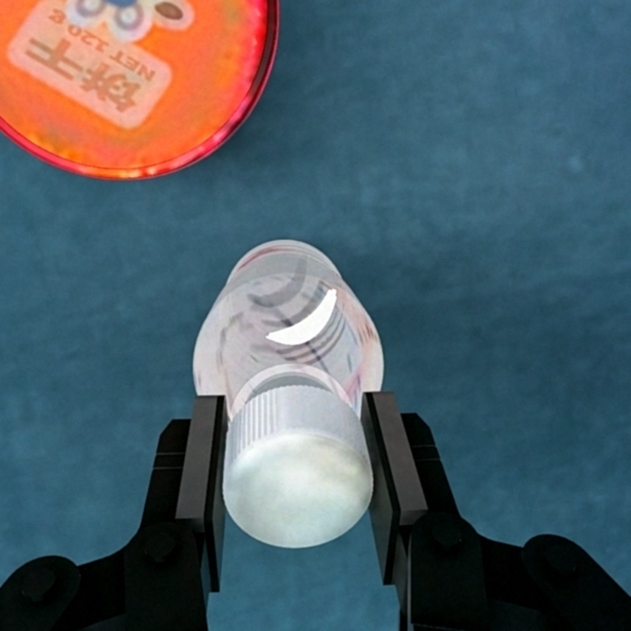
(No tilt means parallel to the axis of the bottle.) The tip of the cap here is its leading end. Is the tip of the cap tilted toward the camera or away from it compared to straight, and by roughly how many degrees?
Toward the camera, 14°
